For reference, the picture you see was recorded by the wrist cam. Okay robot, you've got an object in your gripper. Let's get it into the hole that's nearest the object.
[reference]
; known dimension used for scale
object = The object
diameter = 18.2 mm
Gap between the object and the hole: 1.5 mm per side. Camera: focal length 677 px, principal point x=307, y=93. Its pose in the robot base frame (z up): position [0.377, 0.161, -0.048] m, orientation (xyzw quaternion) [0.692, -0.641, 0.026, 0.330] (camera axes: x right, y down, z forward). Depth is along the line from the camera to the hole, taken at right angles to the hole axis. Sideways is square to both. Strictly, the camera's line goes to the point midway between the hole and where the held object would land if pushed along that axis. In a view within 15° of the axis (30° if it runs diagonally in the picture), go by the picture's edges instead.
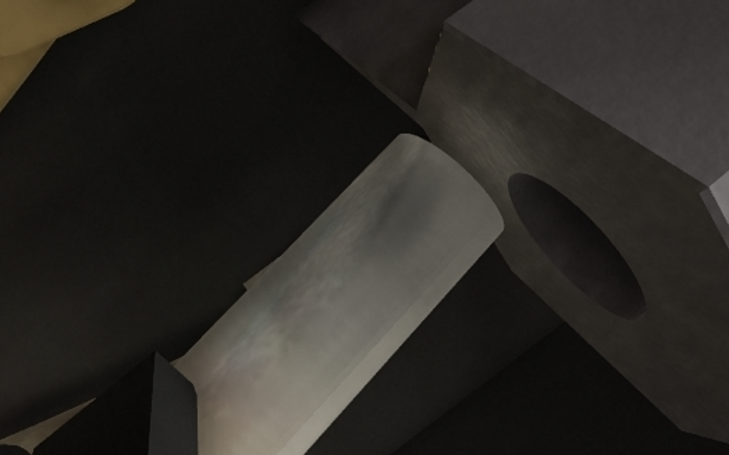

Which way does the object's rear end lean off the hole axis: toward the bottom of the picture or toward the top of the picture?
Down

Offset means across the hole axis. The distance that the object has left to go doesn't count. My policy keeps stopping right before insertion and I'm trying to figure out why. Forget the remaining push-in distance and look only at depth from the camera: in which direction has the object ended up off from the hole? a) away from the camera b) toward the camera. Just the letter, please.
a

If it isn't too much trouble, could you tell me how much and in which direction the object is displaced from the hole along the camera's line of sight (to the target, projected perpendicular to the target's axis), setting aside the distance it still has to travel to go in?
5.6 mm away from the camera

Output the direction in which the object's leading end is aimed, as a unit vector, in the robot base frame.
[0.66, -0.74, -0.13]

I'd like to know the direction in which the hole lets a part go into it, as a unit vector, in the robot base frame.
[0.60, -0.80, 0.00]

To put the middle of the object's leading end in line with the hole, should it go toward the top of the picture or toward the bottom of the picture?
Down

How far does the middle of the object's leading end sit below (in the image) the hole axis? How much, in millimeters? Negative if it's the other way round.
-15.0

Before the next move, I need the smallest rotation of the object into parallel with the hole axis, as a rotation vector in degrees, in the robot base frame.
[-6, -4, -5]

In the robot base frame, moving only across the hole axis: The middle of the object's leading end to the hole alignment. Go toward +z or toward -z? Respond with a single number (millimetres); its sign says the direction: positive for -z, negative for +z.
-15.6
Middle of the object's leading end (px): x=449, y=181
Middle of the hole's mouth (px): x=571, y=245
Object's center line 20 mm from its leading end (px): x=345, y=293
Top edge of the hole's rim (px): x=510, y=175
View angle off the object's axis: 75 deg
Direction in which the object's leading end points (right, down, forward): [0.70, -0.68, 0.21]
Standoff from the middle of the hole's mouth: 5.0 mm
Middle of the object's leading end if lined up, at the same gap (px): x=540, y=271
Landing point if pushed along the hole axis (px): x=478, y=159
